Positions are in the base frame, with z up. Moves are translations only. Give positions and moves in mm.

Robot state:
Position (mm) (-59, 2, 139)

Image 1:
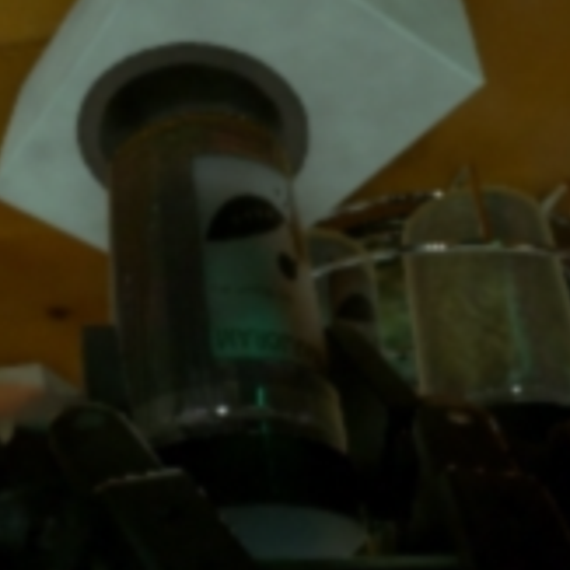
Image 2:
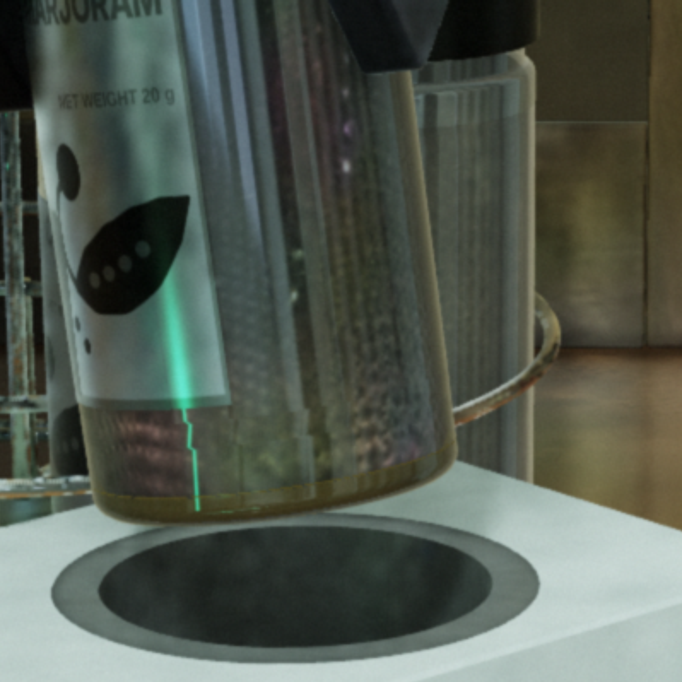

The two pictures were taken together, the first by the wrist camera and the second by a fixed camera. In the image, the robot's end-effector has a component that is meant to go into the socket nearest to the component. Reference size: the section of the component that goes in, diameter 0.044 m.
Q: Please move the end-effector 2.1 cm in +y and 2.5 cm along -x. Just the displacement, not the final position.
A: (-25, 21, 0)
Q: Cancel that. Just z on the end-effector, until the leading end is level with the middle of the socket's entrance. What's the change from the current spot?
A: (0, 0, -11)
